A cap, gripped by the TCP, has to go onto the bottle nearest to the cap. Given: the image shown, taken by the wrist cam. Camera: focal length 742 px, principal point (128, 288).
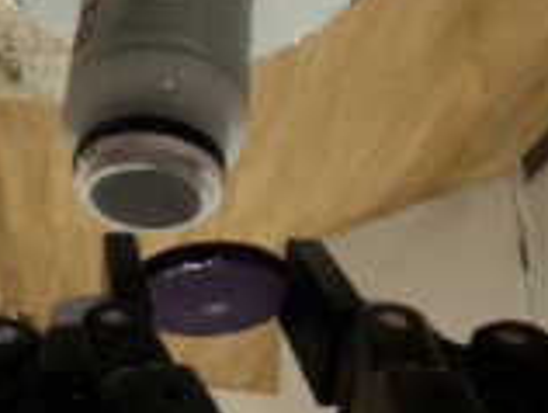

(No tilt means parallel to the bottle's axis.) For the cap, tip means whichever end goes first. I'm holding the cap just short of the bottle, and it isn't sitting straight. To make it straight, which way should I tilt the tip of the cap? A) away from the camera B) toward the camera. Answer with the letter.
B

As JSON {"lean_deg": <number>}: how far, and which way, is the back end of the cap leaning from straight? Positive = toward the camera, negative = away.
{"lean_deg": 3.1}

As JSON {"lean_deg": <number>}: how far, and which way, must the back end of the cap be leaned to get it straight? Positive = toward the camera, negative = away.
{"lean_deg": -3.1}

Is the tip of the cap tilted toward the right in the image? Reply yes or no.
no

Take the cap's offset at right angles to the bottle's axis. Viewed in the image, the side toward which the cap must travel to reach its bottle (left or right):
Left

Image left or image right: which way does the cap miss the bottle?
Image right

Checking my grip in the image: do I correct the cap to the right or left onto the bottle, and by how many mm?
Left, 16.7 mm
